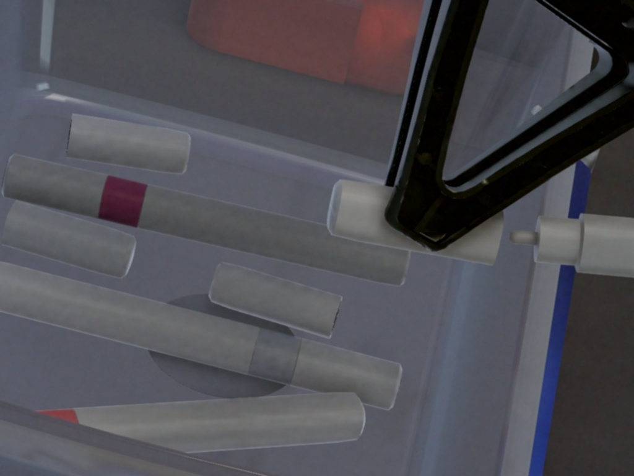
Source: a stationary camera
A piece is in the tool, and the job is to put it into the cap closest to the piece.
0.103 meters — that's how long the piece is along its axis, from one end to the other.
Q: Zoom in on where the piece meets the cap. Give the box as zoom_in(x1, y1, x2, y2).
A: zoom_in(420, 150, 630, 360)
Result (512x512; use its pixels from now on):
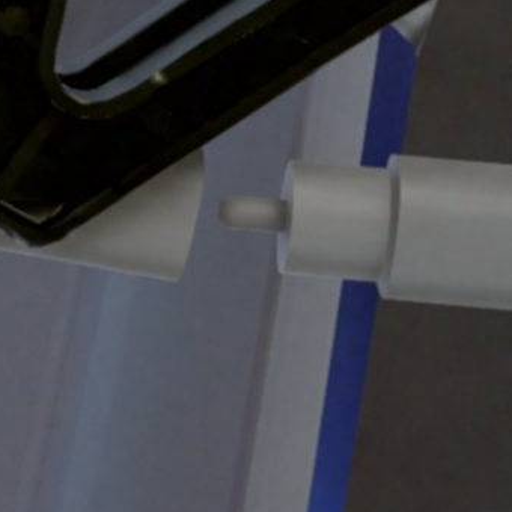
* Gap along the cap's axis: 2.9 mm
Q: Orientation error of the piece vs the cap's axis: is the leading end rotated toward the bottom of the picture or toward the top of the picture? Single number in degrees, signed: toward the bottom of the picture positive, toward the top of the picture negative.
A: 5
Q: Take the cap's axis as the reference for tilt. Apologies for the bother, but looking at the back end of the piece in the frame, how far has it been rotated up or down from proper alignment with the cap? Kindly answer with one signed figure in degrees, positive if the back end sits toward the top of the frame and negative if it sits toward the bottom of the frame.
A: +5°
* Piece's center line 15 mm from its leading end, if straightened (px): (376, 239)
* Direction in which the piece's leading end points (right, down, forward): [-1.00, -0.09, -0.03]
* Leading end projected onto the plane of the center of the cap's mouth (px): (186, 205)
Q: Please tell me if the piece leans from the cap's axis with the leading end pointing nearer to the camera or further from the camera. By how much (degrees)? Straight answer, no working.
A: Further, 5°
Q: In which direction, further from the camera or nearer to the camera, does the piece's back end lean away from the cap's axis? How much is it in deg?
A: Nearer, 5°
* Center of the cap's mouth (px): (185, 209)
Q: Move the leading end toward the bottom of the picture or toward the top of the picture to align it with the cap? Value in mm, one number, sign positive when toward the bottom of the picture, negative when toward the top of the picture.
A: 0.4
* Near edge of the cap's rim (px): (196, 211)
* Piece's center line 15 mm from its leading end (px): (380, 225)
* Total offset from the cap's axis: 0.4 mm
